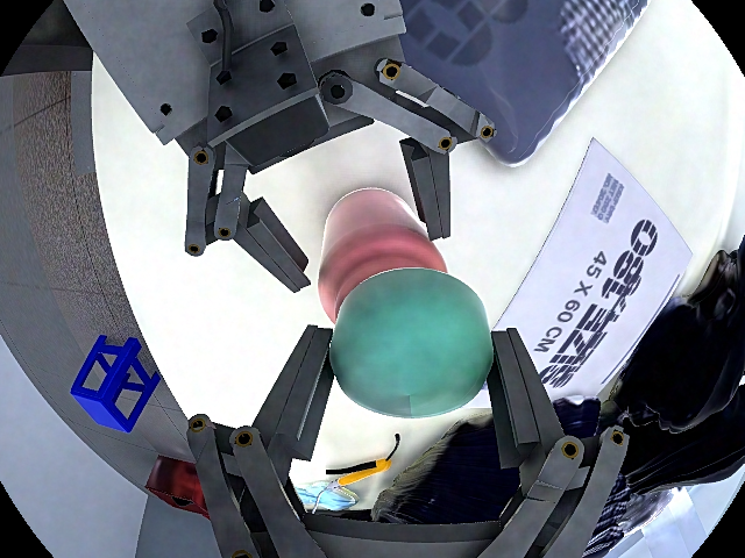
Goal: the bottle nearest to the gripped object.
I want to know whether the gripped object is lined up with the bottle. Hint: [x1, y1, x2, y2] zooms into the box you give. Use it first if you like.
[280, 180, 530, 430]
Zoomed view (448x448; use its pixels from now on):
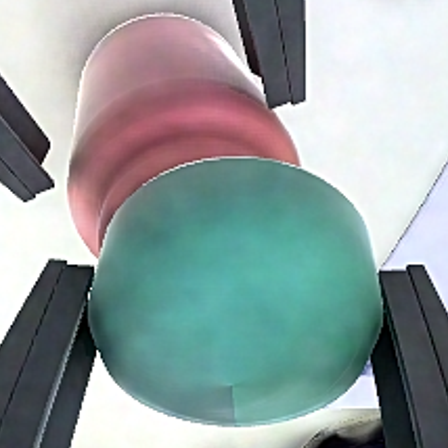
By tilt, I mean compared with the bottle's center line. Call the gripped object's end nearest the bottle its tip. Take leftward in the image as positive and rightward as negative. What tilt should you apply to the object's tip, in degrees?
13°
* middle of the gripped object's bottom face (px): [236, 262]
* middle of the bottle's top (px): [198, 244]
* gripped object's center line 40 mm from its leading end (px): [231, 382]
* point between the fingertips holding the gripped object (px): [236, 275]
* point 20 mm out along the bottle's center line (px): [209, 292]
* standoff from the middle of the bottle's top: 9.7 mm
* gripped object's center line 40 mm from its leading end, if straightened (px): [271, 378]
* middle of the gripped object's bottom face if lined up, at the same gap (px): [203, 266]
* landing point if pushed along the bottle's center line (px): [230, 240]
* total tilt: 13 degrees
